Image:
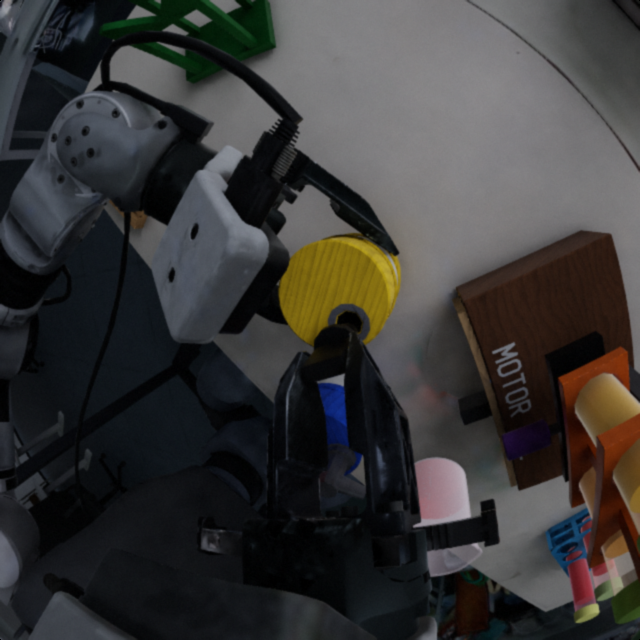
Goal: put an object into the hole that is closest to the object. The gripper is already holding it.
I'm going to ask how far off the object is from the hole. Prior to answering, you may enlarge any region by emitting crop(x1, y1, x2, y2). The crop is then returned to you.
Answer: crop(300, 270, 400, 370)
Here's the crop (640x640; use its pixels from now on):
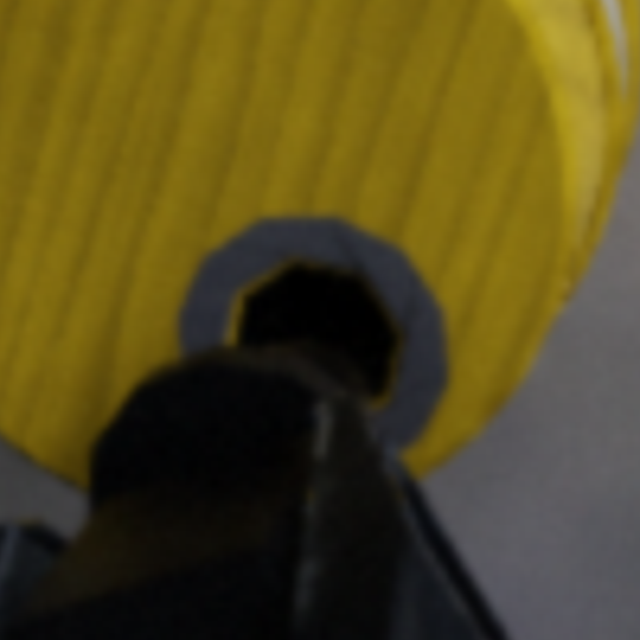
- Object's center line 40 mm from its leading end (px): (166,624)
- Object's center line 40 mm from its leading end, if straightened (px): (163,611)
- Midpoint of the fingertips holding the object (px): (202,460)
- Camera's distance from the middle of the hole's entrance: 16.0 cm

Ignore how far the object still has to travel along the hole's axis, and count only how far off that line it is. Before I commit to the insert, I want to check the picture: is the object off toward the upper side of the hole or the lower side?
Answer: It's off toward the lower side in the picture.

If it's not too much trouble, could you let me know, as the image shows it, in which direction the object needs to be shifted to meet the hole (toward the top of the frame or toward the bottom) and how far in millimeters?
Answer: Toward the top of the frame, 3.6 mm
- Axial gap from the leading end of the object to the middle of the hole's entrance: 1.3 mm
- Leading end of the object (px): (310,397)
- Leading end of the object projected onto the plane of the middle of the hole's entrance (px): (314,391)
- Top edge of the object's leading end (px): (311,336)
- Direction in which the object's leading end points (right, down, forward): [0.31, -0.32, 0.90]
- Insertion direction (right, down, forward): [0.31, -0.30, 0.90]
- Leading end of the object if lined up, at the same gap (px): (308,354)
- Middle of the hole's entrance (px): (311,349)
